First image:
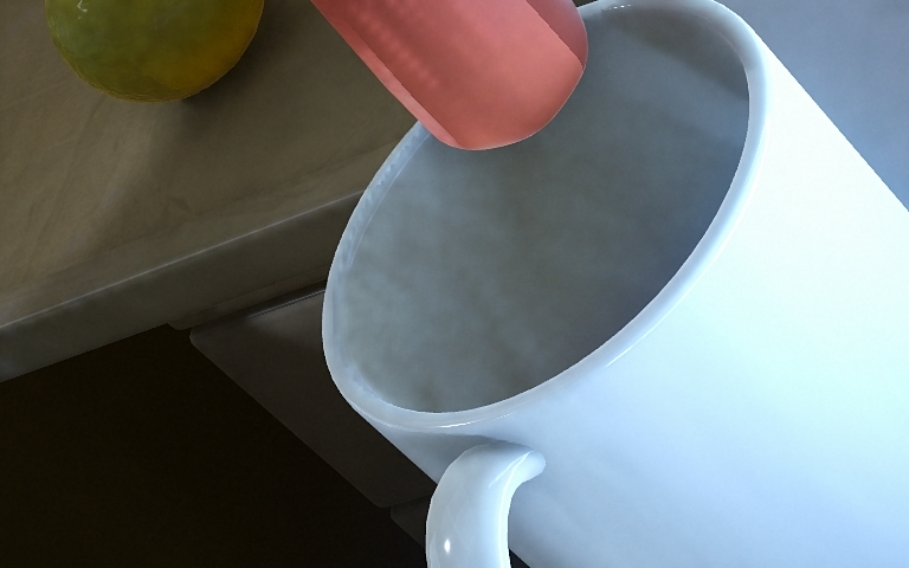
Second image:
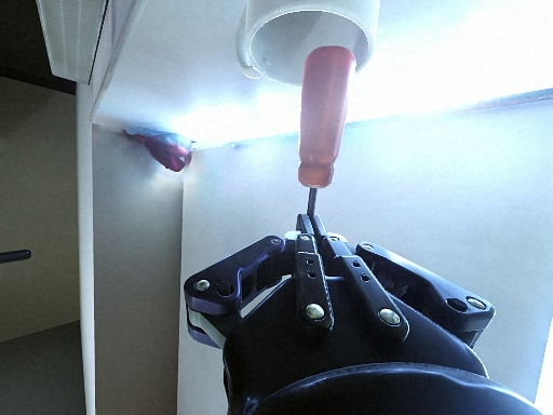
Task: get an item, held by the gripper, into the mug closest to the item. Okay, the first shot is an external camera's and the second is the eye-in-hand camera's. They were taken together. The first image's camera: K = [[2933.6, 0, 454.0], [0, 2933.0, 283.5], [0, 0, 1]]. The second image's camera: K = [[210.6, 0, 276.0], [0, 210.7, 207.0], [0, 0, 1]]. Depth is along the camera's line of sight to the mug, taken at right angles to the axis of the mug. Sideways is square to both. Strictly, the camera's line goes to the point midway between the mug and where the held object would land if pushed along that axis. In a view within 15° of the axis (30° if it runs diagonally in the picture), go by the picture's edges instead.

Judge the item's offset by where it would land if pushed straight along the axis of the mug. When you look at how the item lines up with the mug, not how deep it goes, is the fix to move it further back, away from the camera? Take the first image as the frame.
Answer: No
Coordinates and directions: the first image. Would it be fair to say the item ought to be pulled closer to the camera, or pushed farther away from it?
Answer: pulled
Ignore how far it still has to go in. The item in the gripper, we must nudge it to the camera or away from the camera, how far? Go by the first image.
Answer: To the camera, 19.4 mm.
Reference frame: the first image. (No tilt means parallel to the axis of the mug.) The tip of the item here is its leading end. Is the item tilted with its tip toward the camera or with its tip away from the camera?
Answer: It's tilted 9.2° with its tip away from the camera.
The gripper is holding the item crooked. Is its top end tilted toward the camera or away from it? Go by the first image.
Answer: toward
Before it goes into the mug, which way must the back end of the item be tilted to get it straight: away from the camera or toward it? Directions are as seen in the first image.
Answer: The back end must be tilted 9.2° away from the camera.
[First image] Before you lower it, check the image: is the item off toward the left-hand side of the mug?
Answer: No
